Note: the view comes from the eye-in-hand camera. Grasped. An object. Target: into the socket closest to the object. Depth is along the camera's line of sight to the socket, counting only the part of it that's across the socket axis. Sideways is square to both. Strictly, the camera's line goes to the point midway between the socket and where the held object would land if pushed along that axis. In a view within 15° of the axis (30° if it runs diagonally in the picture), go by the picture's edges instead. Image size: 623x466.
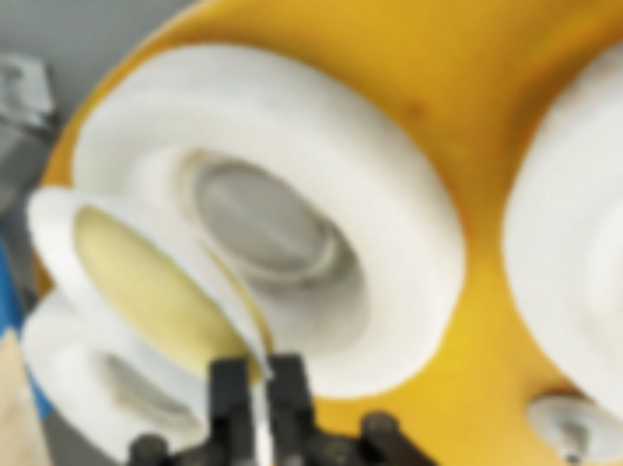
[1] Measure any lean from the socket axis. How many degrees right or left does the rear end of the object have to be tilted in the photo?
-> 5° right.
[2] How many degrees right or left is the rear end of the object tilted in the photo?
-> 5° left.
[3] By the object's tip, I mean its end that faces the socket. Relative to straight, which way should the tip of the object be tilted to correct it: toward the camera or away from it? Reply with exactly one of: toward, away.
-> away
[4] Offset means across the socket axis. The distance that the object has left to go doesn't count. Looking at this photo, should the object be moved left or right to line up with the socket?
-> It should be moved right.
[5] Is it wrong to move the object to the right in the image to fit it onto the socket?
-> No
